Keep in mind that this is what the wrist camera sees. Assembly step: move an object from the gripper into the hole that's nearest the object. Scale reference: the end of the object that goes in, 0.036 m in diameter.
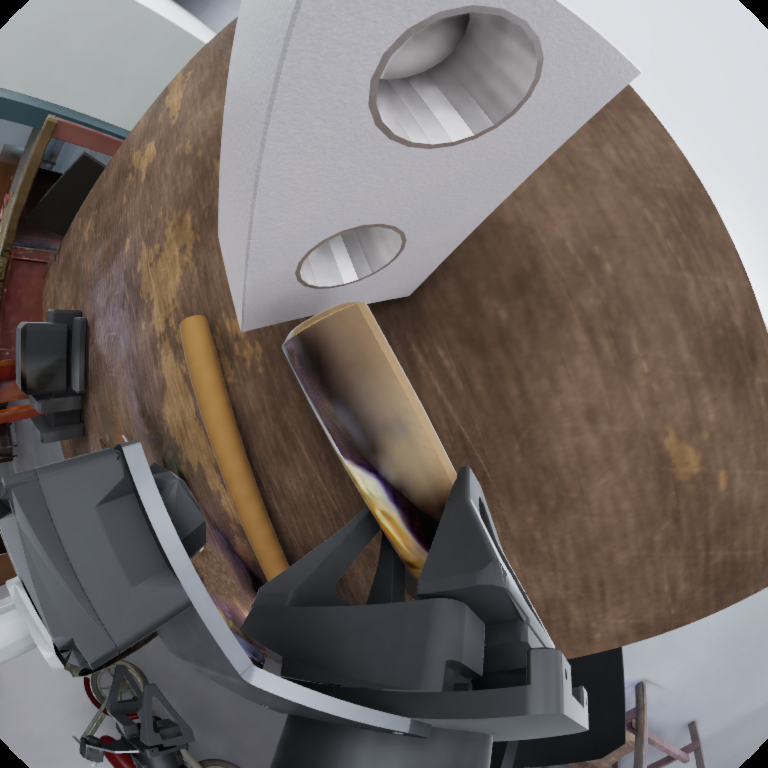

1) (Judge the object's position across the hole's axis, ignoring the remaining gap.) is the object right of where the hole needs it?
no

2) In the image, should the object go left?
No

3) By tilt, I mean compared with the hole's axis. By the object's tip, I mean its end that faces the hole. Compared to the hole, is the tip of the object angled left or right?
Left.

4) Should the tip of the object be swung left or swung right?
It should be swung right.

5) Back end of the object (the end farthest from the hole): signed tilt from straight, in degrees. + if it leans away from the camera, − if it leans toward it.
12.7°

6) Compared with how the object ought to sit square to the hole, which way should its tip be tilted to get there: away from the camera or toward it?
Away from the camera

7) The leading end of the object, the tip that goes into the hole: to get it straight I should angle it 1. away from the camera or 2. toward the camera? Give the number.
1
